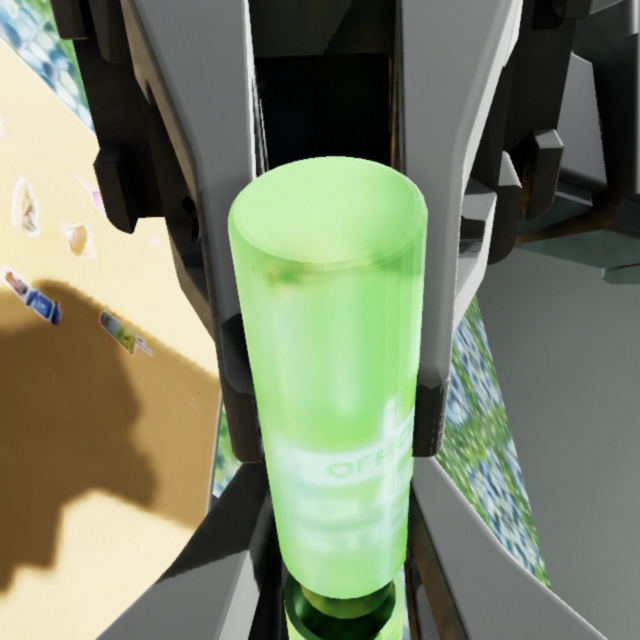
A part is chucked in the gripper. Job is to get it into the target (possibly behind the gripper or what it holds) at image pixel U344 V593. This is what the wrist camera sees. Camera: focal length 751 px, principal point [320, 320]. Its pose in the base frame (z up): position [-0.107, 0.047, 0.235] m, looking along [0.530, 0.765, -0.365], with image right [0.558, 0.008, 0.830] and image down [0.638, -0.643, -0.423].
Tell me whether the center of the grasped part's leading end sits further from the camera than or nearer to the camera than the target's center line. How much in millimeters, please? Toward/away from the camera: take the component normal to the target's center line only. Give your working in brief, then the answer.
Leading end at [346, 573], target at [344, 593]
Gap along the axis ≈ 2.8 mm
Pushed straight in, it lands at [346, 582]
Its miss has a component of 10.8 px further from the camera
Scale that way ≈ 5.93 px/mm
Offset = 10.8 / 5.93 = 1.8 mm
Final answer: Further, 1.8 mm
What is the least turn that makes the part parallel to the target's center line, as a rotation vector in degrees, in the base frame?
[-1, 1, -1]
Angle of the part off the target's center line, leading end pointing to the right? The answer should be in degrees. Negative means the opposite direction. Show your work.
Leading end at [346, 573]
50 mm back along its center line: [334, 344]
If it were straight, that would be at [340, 338]
The difference has a component of 6.7 px to the left
At about 9.02 px/mm, that's 6.7 / 9.02 = 0.7 mm
Its tail end leans asin(0.7 / 50) = 1° that way, so its leading end points to the right
Final answer: +1
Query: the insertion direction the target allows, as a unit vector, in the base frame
[0.85, 0.03, -0.53]
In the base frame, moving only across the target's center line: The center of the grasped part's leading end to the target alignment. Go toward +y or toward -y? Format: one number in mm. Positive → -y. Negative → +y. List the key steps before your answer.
Move to the right ≈ -0.3 mm, along [0.53, 0.01, 0.85]
Move further from the camera ≈ -1.8 mm, along [-0.03, 1.00, 0.01]
y: -0.3 × 0.01 + -1.8 × 1.0 = -1.8 mm
Final answer: +1.8
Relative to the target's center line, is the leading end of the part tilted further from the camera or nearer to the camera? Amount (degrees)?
Further, 1°
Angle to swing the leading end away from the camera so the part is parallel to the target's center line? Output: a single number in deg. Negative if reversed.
-1
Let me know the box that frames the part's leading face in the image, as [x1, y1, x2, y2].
[299, 531, 393, 618]
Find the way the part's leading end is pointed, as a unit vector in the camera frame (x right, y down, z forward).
[0.05, 0.73, 0.68]
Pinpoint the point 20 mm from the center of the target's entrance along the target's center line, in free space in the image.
[342, 520]
